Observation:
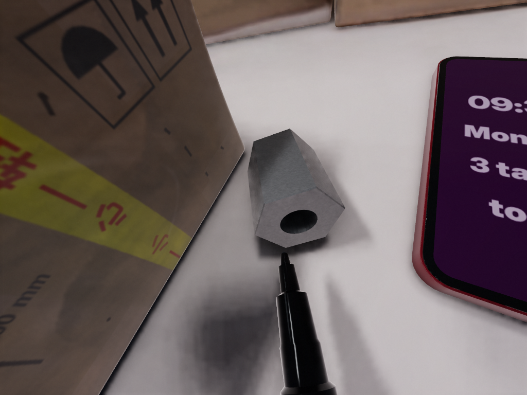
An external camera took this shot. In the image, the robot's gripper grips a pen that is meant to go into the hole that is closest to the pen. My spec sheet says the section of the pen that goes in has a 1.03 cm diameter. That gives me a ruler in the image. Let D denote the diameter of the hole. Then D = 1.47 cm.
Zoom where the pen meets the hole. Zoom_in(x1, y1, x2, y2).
zoom_in(190, 160, 410, 380)
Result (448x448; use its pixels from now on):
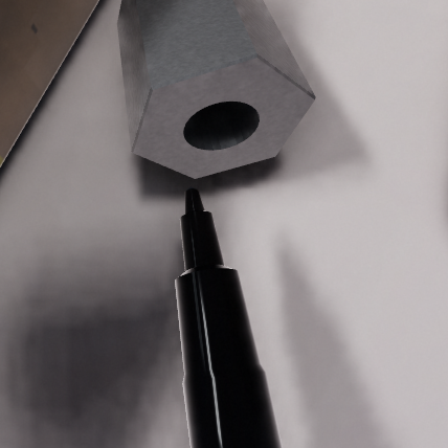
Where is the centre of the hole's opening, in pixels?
(221, 127)
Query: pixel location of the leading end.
(190, 186)
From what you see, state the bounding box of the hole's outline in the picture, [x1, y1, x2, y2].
[183, 101, 259, 150]
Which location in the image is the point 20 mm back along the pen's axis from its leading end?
(212, 312)
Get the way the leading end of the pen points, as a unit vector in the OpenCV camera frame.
[-0.11, -0.79, 0.61]
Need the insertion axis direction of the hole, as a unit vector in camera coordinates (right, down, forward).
[-0.12, -0.70, 0.70]
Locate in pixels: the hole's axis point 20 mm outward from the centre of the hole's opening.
(252, 226)
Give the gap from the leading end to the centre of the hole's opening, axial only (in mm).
10
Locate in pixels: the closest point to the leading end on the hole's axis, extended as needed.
(235, 172)
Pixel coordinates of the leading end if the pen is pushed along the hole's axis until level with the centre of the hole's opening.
(180, 141)
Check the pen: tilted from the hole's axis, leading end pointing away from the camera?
no
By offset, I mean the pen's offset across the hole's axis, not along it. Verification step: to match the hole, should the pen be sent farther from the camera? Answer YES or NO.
NO
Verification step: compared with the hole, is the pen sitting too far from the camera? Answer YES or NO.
YES
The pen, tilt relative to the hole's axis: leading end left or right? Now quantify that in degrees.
3 deg right
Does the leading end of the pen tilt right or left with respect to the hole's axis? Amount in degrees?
3 deg right
